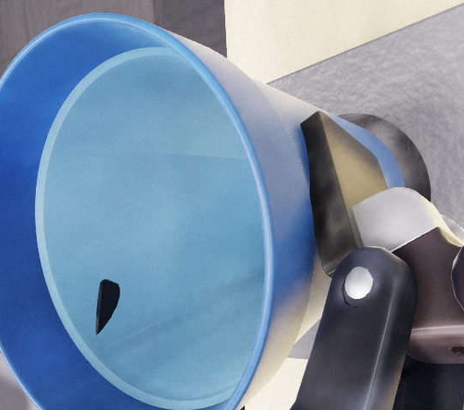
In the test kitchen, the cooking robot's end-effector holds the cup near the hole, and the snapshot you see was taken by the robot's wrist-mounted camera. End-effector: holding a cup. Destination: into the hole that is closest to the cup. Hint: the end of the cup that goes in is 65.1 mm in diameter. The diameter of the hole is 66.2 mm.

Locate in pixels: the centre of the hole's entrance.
(350, 193)
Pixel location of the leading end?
(328, 198)
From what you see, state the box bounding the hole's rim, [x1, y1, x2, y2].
[286, 112, 430, 272]
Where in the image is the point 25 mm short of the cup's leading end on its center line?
(299, 203)
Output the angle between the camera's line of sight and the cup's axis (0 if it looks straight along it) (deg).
23.6
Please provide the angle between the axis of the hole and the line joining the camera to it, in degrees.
29.2
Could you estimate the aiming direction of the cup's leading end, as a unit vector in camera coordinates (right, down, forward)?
[0.57, -0.08, 0.82]
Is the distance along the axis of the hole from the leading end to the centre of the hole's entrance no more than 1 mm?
no
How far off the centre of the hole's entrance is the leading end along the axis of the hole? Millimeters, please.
19 mm
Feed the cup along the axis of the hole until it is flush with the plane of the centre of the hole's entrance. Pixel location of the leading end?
(352, 194)
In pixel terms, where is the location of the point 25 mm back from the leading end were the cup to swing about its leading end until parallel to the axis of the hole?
(291, 205)
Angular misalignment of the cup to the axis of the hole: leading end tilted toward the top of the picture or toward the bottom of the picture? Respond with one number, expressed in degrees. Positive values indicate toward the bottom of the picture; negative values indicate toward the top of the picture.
0.2
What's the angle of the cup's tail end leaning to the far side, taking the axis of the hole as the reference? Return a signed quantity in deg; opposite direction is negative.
-8.0
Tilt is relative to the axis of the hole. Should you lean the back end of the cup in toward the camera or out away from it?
away
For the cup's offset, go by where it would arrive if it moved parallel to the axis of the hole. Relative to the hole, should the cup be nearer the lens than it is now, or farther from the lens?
Farther
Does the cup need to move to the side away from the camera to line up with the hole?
Yes
